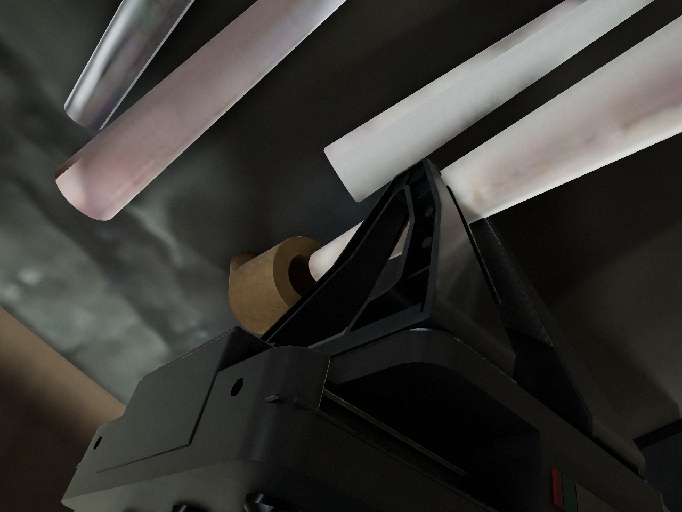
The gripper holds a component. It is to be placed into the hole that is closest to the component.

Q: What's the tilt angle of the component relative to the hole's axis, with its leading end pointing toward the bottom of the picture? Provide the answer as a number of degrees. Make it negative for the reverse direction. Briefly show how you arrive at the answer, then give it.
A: Leading end at (322, 269)
50 mm back along its center line: (426, 213)
If it were straight, that would be at (425, 221)
The difference has a component of 7.6 px toward the top of the picture
At about 3.44 px/mm, that's 7.6 / 3.44 = 2.2 mm
Its back end leans asin(2.2 / 50) = 3° that way, so its leading end points toward the bottom of the picture
=> 3
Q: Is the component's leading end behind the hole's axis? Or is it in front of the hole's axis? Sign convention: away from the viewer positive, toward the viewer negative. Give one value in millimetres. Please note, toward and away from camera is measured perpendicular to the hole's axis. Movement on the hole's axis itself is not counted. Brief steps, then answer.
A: Leading end at (322, 269), hole at (308, 276)
Gap along the axis ≈ 2.5 mm
Pushed straight in, it lands at (318, 271)
Its miss has a component of 11.0 px away from the viewer
Scale that way ≈ 2.14 px/mm
Offset = 11.0 / 2.14 = 5.1 mm
=> 5.1
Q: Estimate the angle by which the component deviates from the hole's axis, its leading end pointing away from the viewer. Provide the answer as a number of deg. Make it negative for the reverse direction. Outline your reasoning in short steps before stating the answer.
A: If it were straight, the component would be seen about 41° from end-on
It's seen about 44° from end-on
Its back end leans 44 - 41 = 3° away from the viewer, so its leading end points toward the viewer
=> -3
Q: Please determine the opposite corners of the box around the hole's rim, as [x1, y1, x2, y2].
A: [288, 253, 327, 299]
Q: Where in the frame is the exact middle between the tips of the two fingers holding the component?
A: (435, 199)
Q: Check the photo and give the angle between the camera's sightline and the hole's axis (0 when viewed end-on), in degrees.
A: 39°
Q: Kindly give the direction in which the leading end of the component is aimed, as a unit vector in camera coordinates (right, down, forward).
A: [-0.64, 0.35, 0.69]
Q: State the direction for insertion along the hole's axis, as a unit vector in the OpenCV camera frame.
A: [-0.62, 0.29, 0.72]
